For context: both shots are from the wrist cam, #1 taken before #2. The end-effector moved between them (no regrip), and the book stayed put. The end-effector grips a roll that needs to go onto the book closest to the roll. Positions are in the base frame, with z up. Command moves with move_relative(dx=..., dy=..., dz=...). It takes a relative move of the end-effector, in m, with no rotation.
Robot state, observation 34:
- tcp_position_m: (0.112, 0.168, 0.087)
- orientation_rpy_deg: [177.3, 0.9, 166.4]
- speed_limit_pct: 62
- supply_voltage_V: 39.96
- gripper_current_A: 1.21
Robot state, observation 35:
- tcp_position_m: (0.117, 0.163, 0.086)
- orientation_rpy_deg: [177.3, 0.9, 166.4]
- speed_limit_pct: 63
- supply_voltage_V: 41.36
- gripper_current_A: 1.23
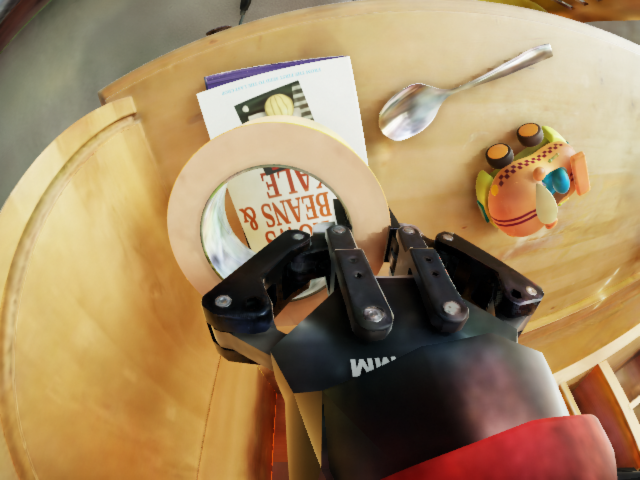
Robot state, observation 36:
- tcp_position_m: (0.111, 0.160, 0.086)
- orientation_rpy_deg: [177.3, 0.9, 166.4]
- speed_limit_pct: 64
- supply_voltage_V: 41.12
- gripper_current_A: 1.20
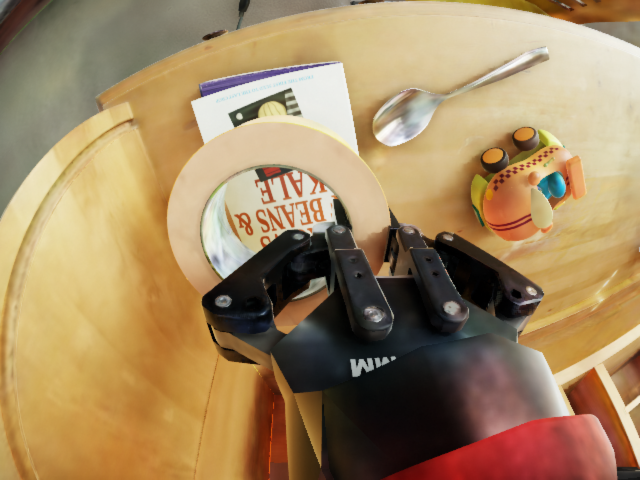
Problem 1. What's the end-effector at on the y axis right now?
0.160 m
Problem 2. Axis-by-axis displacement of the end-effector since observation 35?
(-0.006, -0.003, 0.000)
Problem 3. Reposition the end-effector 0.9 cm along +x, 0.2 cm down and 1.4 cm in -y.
move_relative(dx=0.009, dy=-0.014, dz=-0.002)
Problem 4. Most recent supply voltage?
41.12 V
